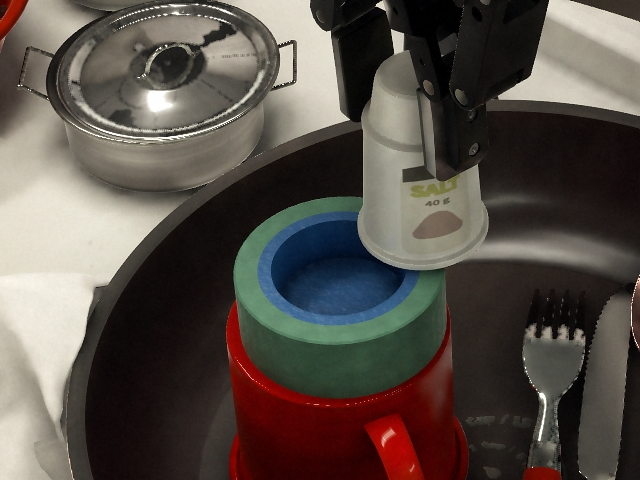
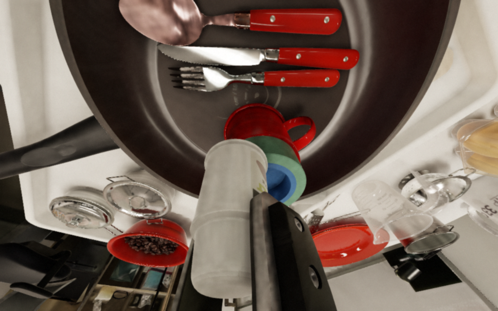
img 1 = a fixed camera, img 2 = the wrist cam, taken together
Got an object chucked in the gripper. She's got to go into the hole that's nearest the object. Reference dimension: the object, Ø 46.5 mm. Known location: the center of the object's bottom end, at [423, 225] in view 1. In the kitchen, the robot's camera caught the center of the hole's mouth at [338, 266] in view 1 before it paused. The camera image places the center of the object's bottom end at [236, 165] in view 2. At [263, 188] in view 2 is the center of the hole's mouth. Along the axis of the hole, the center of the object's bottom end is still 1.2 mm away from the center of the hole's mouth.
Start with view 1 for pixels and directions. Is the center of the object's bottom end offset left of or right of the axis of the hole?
Right
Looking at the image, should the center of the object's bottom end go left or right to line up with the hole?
Left
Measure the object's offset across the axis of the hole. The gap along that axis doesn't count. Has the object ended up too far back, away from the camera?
Yes
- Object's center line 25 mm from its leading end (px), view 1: [420, 173]
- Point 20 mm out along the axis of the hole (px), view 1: [335, 225]
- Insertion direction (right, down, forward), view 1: [0.06, 0.72, 0.69]
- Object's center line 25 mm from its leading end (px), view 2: [234, 191]
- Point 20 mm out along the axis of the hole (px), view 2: [266, 208]
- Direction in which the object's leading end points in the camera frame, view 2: [-0.03, -0.58, 0.81]
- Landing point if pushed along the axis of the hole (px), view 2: [236, 164]
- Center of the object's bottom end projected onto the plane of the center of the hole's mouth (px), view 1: [423, 228]
